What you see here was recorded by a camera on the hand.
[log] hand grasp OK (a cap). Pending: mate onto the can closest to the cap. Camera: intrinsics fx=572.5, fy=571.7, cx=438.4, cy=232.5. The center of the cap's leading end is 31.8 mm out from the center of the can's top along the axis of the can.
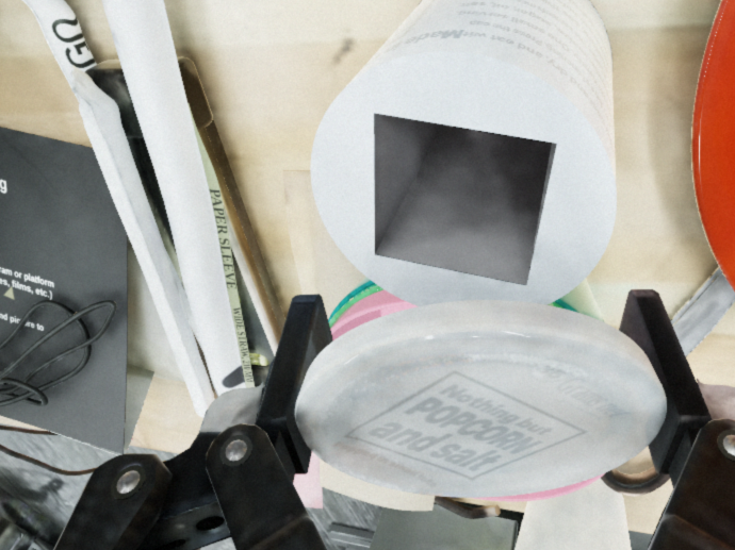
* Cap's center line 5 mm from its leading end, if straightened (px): (472, 421)
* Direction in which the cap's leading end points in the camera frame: [0.00, -0.73, 0.69]
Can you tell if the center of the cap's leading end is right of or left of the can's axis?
Right
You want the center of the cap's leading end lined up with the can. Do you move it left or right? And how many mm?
Left, 17.6 mm
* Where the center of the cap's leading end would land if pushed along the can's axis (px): (498, 306)
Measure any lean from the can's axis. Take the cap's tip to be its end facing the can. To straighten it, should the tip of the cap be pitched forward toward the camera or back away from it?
The tip should be pitched back away from the camera.
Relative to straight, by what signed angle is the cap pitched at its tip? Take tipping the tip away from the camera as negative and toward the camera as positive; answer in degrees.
+8°
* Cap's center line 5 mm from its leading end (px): (477, 424)
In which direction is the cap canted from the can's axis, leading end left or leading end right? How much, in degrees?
Left, 15 deg
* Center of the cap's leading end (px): (476, 402)
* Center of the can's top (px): (455, 205)
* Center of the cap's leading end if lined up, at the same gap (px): (420, 293)
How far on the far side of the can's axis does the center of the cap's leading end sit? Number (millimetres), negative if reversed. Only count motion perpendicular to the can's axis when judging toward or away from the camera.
27.7
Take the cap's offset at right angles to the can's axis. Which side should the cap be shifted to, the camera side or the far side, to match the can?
The camera side, 27.7 mm.
